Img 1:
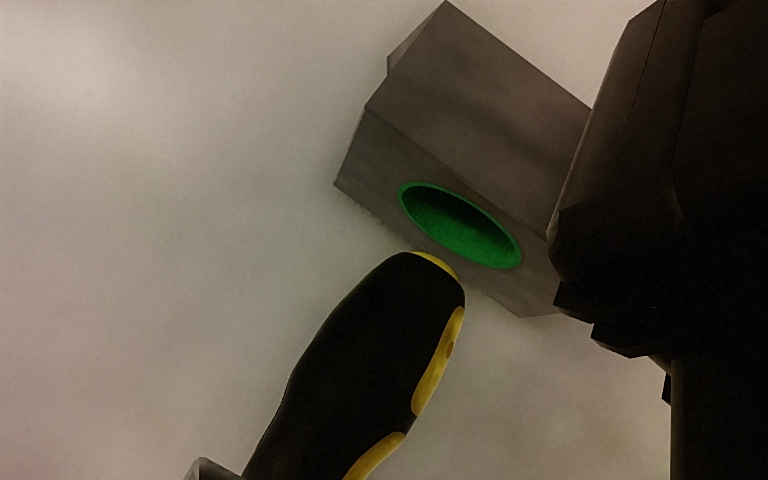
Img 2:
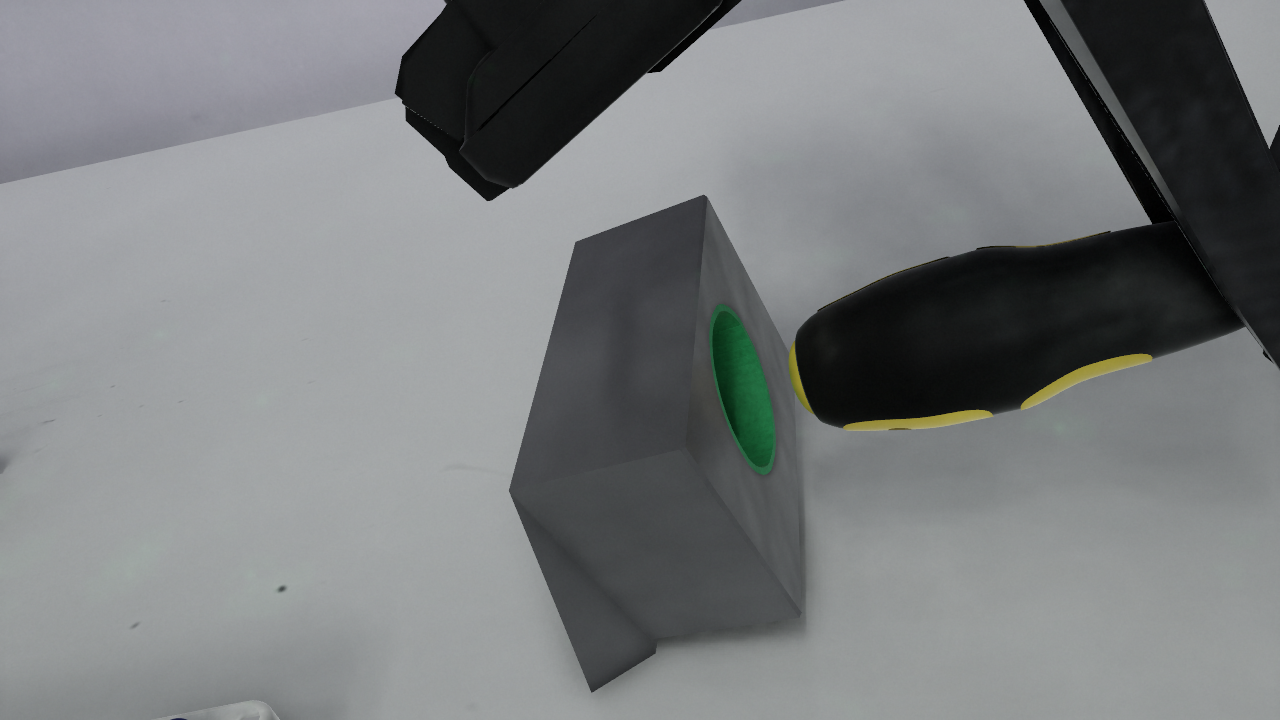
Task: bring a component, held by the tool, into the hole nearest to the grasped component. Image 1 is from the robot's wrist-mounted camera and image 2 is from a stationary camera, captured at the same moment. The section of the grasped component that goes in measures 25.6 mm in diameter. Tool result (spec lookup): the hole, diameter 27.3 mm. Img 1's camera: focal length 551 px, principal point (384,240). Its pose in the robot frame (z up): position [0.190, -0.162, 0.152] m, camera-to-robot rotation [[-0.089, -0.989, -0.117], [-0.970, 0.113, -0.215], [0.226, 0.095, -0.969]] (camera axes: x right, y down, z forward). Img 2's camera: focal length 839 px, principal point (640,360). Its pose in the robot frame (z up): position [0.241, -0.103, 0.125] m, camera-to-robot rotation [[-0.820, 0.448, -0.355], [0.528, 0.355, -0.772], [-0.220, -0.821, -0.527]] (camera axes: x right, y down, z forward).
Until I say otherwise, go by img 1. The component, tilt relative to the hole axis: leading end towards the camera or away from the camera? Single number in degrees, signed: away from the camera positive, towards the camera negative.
-1
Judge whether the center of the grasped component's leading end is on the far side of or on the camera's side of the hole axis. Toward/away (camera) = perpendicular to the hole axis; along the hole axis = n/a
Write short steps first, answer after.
Img 1: leading end at (439,262), hole at (456,227)
Img 2: leading end at (793,380), hole at (744,388)
Let g be the gap along the axis, d the offset away from img 1's camera, and s the offset to the right in img 1
s ≈ 0.9 mm
In img 1 it looks 8.3 mm out along the axis: 0.93 g + 0.37 d = 8.3
In img 2 it looks 0.8 mm across the axis (down is positive): 0.59 d - 0.81 s = 0.8
Solving: g = 7.9 mm, d = 2.6 mm
Final answer: far side
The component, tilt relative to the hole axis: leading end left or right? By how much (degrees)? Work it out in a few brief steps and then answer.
Leading end at (439,262)
30 mm back along its center line: (360,383)
If it were straight, that would be at (361,383)
The difference has a component of 0.9 px left
At about 5.06 px/mm, that's 0.9 / 5.06 = 0.2 mm
Its back end leans asin(0.2 / 30) = 0° that way
Final answer: 0°
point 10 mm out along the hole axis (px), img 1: (432,265)
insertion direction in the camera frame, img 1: [0.54, -0.79, 0.28]
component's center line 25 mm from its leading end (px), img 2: (943,342)
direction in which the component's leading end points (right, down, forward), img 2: [-0.89, 0.25, 0.39]
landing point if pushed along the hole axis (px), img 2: (749,391)
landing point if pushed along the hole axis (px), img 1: (457,233)
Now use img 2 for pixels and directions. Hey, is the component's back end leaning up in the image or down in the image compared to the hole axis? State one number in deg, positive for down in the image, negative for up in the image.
1
